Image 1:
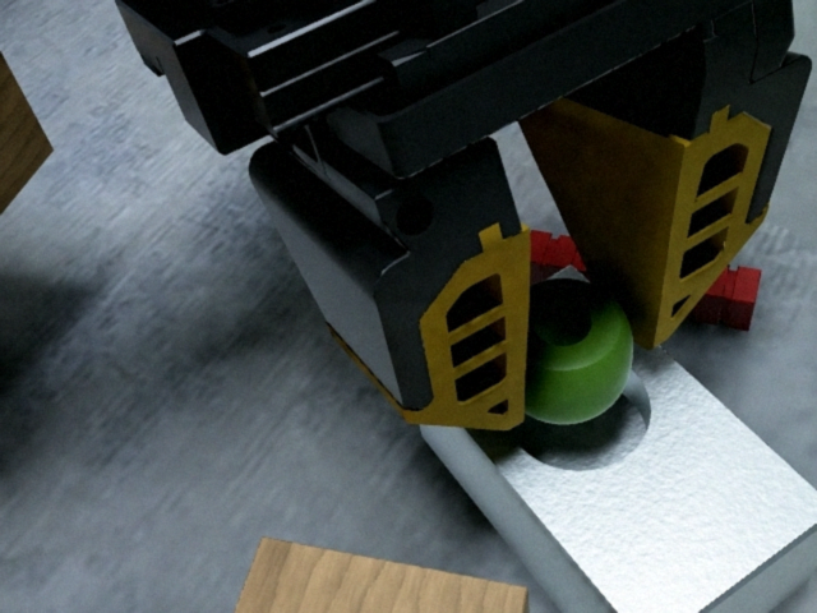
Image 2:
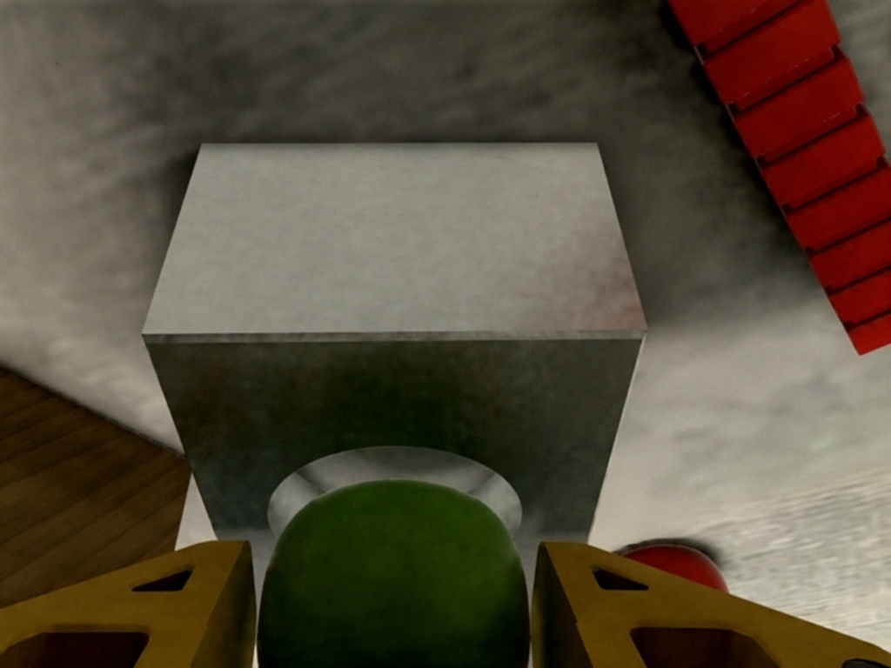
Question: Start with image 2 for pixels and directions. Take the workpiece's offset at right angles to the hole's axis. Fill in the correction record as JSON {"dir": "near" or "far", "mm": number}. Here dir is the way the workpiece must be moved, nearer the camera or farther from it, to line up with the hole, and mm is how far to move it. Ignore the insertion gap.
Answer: {"dir": "far", "mm": 5.4}
